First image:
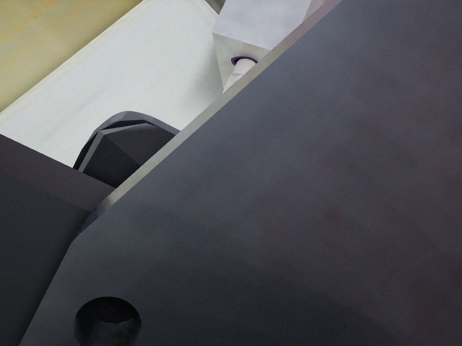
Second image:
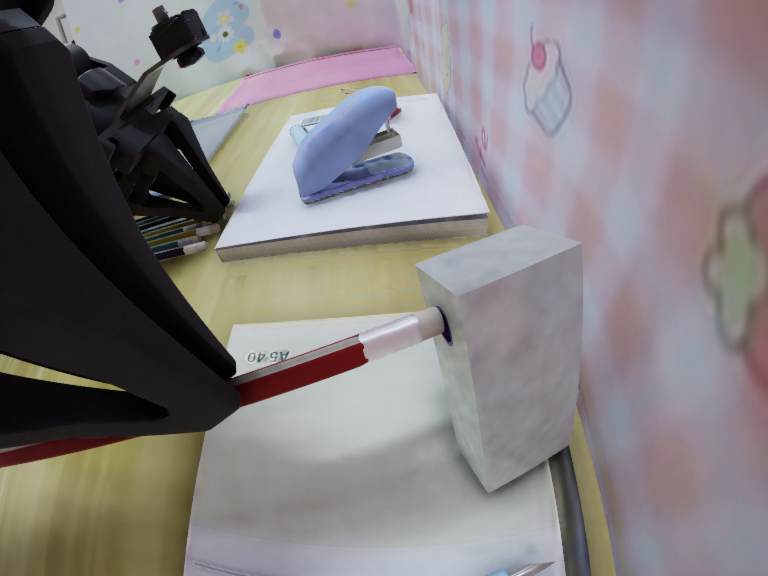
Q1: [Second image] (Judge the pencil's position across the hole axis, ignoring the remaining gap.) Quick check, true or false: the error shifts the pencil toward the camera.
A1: True
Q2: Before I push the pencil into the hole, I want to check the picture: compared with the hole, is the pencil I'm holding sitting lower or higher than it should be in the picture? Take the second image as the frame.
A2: higher
